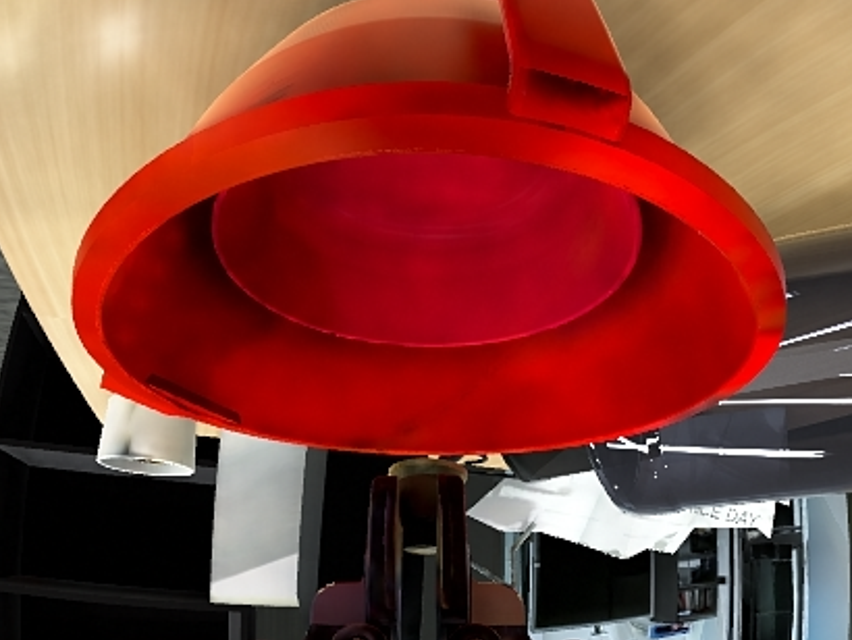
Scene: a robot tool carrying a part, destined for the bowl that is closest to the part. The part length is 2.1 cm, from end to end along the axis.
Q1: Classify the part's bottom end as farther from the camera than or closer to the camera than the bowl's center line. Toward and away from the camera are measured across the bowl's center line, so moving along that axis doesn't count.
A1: farther
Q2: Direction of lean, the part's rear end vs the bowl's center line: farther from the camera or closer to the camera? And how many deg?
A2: closer, 11 degrees
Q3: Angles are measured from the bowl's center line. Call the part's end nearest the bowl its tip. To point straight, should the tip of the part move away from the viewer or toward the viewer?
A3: toward
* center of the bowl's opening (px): x=427, y=385
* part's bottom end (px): x=427, y=472
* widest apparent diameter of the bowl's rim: 652 px
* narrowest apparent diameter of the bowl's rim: 293 px
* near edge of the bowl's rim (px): x=429, y=154
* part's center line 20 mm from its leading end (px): x=426, y=546
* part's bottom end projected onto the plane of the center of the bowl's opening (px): x=428, y=423
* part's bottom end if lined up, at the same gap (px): x=426, y=447
